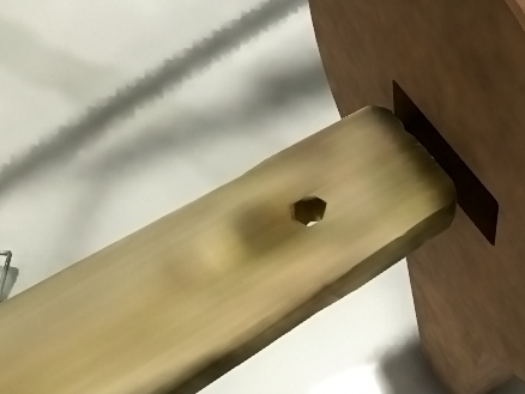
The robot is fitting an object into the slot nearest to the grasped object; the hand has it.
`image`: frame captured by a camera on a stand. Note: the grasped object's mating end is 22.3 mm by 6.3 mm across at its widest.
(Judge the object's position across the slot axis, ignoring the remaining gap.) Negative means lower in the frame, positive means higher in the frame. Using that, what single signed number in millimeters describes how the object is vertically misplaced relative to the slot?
+1.9 mm
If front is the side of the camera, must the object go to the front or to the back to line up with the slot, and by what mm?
To the front, 0.8 mm.
